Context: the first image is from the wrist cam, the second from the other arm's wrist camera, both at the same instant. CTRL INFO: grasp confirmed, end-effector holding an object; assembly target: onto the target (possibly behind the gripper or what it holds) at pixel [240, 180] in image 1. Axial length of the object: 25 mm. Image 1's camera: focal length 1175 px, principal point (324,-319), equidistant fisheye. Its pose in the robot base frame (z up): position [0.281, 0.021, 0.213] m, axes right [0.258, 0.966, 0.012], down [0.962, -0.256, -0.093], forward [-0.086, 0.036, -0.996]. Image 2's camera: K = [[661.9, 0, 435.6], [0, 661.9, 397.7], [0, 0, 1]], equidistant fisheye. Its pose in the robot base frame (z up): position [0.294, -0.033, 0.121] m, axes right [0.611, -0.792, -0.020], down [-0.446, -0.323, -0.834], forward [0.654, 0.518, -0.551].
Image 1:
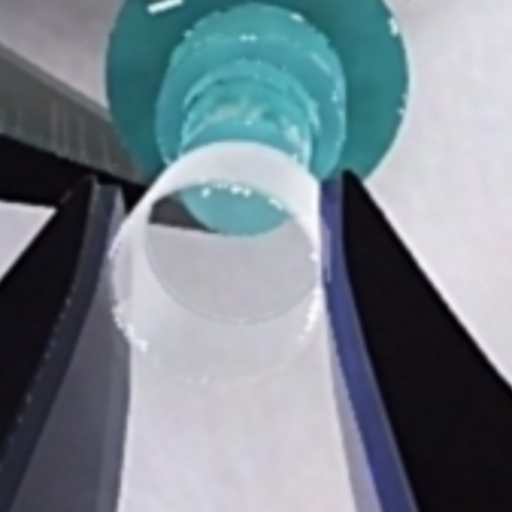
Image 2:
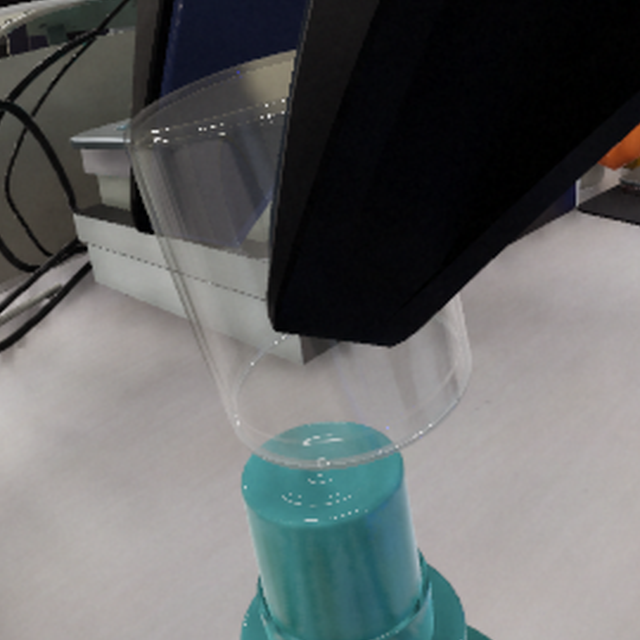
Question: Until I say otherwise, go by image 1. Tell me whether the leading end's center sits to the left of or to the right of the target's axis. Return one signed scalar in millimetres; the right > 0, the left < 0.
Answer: 0.7
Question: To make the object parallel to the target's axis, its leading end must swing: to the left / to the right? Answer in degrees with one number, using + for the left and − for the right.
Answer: 3
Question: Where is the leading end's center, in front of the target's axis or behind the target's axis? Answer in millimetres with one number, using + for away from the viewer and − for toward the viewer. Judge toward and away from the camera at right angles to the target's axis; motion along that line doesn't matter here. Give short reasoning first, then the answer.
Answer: Image 1: leading end at (237,233), target at (240,180)
Image 2: leading end at (348,378), target at (320,465)
Let g be the gap along the axis, d the offset away from image 1's camera, and s the offset to the right in image 1
s ≈ 0.7 mm
In image 1 it looks 5.9 mm out along the axis: 0.33 g + 0.94 d - 0.01 s = 5.9
In image 2 it looks 6.8 mm out along the axis: 0.78 g + 0.15 d + 0.6 s = 6.8
Solving: g = 7.5 mm, d = 3.7 mm
Answer: 3.7
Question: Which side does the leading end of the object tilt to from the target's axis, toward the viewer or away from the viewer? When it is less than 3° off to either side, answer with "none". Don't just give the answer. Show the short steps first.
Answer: If it were straight, the object would be seen about 22° from end-on
It's seen about 12° from end-on
Its rear end leans 22 - 12 = 10° toward the viewer, so its leading end points away from the viewer
Answer: away
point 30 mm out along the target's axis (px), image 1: (221,286)
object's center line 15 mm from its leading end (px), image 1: (225,261)
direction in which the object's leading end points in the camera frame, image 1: [0.01, 0.28, 0.96]
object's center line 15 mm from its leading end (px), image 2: (299,215)
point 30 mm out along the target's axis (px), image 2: (275,107)
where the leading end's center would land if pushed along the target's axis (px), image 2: (356,449)
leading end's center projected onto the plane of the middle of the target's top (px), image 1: (241,210)
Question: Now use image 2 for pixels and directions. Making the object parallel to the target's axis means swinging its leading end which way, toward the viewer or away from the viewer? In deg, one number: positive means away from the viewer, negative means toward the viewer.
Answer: -6
